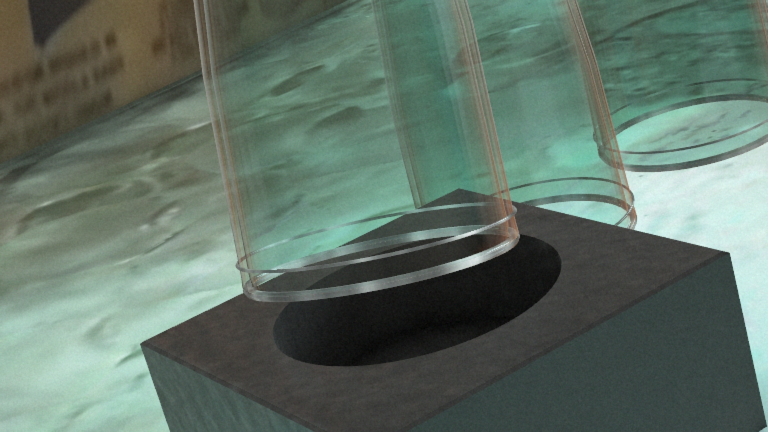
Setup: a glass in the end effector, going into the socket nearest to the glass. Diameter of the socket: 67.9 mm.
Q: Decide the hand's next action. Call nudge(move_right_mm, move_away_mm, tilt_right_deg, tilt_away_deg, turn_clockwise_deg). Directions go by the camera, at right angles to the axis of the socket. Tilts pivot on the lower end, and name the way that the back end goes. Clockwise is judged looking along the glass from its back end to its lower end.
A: nudge(5.6, -4.2, -4, -12, 0)

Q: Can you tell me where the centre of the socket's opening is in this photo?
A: (415, 294)

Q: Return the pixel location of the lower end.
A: (381, 265)

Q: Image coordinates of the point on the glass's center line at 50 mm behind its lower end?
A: (338, 51)

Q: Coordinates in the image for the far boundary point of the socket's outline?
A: (400, 245)

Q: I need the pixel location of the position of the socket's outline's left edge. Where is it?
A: (272, 335)

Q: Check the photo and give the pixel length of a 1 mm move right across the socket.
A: 4.4

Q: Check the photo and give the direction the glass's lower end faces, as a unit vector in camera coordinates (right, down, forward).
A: [0.20, 0.97, 0.13]

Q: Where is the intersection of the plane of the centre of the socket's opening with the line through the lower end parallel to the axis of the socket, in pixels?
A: (390, 295)

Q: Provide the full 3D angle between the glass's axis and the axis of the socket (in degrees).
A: 12.6°
